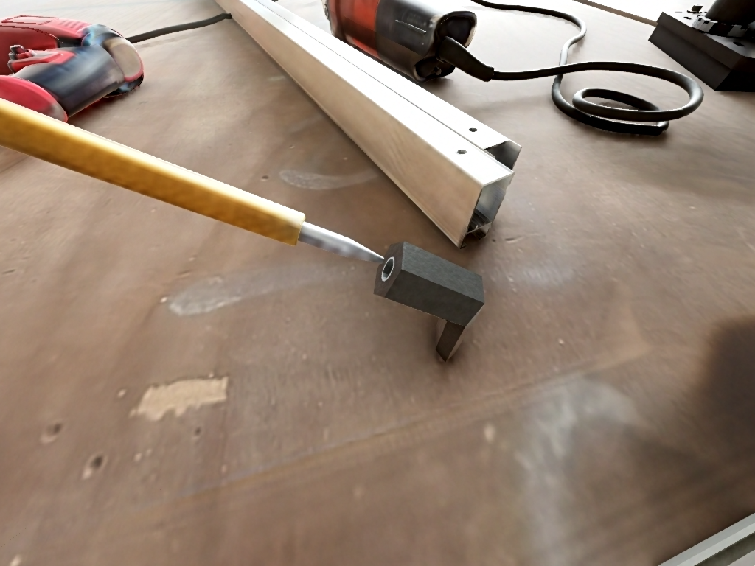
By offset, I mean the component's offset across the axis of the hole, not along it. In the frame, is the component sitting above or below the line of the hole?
Above
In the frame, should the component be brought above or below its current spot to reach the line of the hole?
Below
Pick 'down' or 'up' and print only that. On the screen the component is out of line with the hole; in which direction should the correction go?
down
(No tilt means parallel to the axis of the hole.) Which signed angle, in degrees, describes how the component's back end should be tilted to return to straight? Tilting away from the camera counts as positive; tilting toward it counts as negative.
-4°
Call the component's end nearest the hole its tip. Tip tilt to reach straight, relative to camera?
4° away from the camera.
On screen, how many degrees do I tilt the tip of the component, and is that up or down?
2°, down
